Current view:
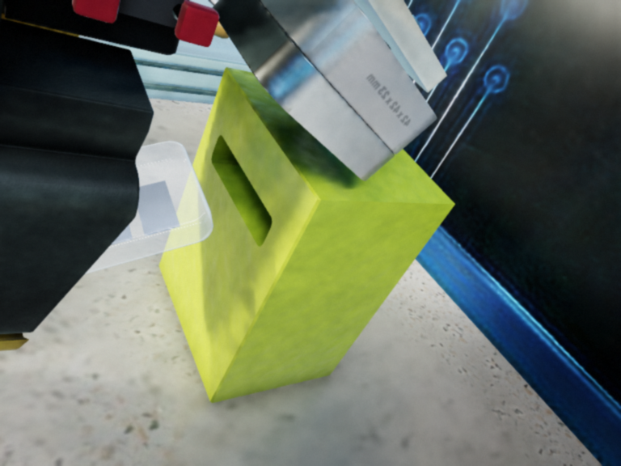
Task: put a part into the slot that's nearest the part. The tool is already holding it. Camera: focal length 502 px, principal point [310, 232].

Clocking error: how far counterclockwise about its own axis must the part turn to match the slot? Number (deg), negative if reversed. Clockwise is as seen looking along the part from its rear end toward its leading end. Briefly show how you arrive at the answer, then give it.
Across its leading end, its midline runs from [196, 174] to [200, 193]
Matched to the slot, that would run from [197, 174] to [200, 193]
So it's rolled about 1° counterclockwise
So: -1
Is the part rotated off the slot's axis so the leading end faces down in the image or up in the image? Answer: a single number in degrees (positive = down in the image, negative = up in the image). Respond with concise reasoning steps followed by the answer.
Leading end at [198, 183]
10 mm back along its center line: [161, 193]
If it were straight, that would be at [162, 182]
The difference has a component of 11.0 px down in the image
At about 3.82 px/mm, that's 11.0 / 3.82 = 2.9 mm
Its rear end leans asin(2.9 / 10) = 17° that way, so its leading end points up in the image
So: -17
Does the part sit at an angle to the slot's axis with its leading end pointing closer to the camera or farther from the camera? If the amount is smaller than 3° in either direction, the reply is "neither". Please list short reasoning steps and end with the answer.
If it were straight, the part would be seen about 66° from end-on
It's seen about 84° from end-on
Its rear end leans 84 - 66 = 18° farther from the camera, so its leading end points closer to the camera
So: closer
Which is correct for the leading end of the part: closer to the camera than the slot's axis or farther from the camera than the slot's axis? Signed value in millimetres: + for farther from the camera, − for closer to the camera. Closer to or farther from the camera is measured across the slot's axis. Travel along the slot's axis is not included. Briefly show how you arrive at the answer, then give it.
Leading end at [198, 183], slot at [238, 187]
Gap along the axis ≈ 12.2 mm
Pushed straight in, it lands at [238, 185]
Its miss has a component of 0.2 px farther from the camera
Scale that way ≈ 1.69 px/mm
Offset = 0.2 / 1.69 = 0.1 mm
So: 0.1
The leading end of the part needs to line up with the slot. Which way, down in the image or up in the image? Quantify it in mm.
0.5 mm down
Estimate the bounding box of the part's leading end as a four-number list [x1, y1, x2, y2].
[182, 138, 217, 234]
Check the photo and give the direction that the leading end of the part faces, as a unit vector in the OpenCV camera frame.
[0.92, -0.27, 0.28]
